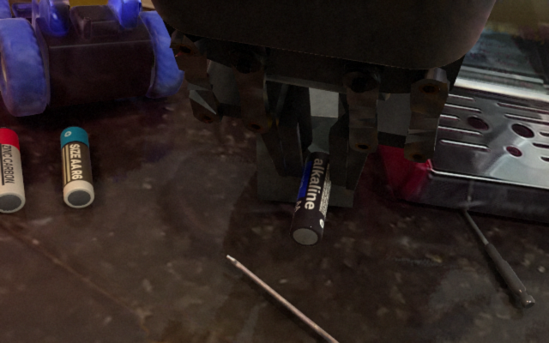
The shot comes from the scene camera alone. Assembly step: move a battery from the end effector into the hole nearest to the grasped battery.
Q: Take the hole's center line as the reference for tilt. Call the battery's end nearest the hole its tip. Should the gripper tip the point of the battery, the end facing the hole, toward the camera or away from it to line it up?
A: Away from it
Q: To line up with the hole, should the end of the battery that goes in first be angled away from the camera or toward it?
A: away
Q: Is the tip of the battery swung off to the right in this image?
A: Yes.
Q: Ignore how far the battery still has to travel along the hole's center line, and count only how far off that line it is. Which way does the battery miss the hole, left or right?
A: left
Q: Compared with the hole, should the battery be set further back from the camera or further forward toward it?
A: Further forward
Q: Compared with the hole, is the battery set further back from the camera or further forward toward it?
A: Further back
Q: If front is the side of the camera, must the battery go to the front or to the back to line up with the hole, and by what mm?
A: To the front, 3.4 mm.
